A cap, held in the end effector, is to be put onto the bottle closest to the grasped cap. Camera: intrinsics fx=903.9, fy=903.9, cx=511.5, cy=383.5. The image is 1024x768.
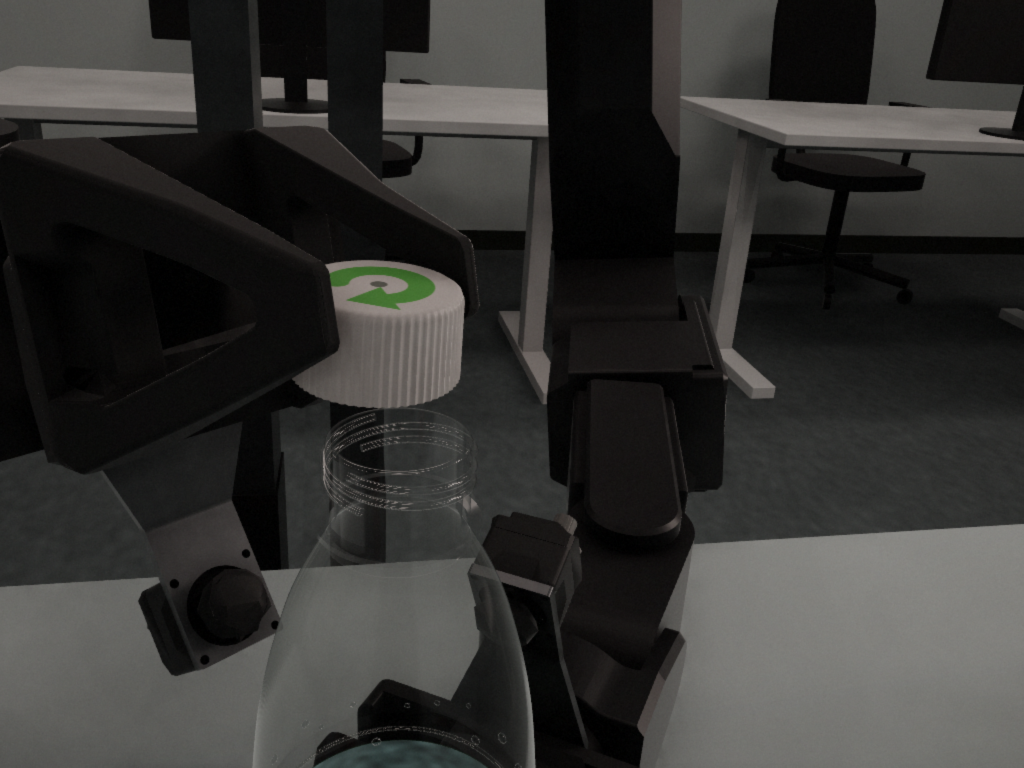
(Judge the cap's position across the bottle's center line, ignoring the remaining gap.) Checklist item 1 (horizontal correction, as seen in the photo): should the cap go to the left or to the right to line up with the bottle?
Right
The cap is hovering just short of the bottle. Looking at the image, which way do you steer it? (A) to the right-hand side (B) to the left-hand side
A
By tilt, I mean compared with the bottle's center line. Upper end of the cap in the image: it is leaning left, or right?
right
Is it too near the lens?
No
